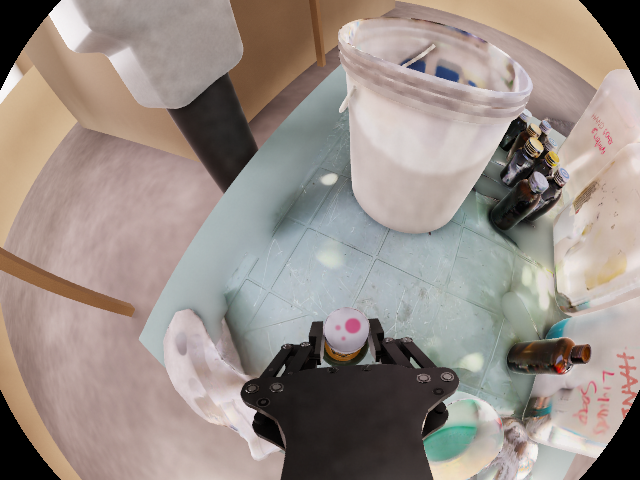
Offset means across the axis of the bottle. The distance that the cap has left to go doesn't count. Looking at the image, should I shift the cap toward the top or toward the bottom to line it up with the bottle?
Shift it toward the bottom of the image.
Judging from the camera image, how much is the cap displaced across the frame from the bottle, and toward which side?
1.8 mm toward the right
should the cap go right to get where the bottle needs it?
no
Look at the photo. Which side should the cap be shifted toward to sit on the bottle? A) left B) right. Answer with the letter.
A
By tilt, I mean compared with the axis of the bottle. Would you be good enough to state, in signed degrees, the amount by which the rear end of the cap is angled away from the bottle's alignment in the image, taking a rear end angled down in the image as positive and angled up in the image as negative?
-4°
